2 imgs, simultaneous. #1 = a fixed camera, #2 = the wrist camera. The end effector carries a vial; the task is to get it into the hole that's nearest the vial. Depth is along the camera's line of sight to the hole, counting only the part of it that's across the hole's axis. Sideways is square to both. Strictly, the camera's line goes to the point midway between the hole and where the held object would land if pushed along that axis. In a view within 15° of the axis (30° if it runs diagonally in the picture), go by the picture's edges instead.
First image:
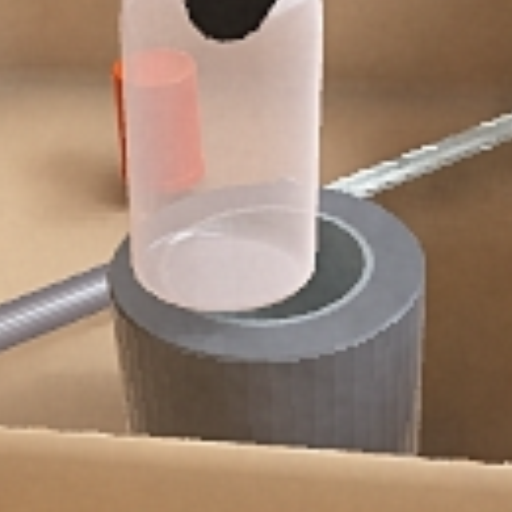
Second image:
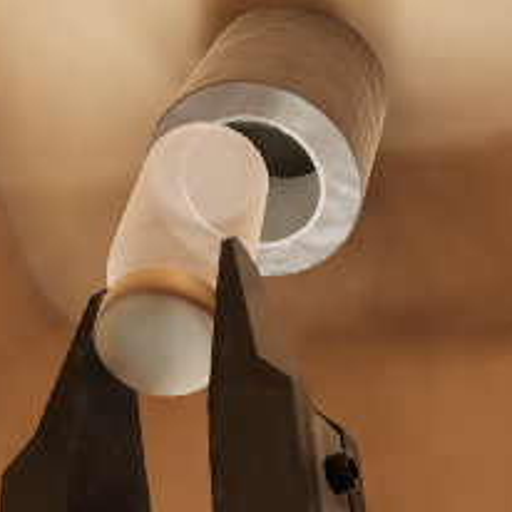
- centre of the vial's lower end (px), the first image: (223, 272)
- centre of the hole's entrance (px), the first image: (265, 262)
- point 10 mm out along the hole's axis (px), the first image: (262, 196)
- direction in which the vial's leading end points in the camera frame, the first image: [0.00, 0.84, 0.54]
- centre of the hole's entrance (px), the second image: (251, 183)
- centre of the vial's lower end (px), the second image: (207, 174)
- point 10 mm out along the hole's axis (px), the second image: (239, 210)
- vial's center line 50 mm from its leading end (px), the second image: (160, 339)
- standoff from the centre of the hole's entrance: 3 mm
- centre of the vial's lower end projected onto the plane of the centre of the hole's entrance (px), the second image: (211, 168)
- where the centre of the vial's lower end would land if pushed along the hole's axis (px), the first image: (224, 290)

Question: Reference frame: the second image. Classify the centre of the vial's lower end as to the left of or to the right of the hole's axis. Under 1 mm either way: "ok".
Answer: left

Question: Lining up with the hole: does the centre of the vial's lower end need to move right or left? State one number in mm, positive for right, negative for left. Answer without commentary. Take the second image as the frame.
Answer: +8

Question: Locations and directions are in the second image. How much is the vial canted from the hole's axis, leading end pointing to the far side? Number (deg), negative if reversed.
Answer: +3

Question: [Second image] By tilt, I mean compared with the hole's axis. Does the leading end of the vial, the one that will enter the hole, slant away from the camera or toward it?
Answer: away

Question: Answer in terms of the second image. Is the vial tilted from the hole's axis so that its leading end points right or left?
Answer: left

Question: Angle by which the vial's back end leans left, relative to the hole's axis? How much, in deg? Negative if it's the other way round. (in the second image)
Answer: -6

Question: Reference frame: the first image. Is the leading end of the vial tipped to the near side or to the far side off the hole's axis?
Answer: near side

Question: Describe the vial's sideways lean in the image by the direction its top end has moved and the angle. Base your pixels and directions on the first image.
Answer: Right, 3°
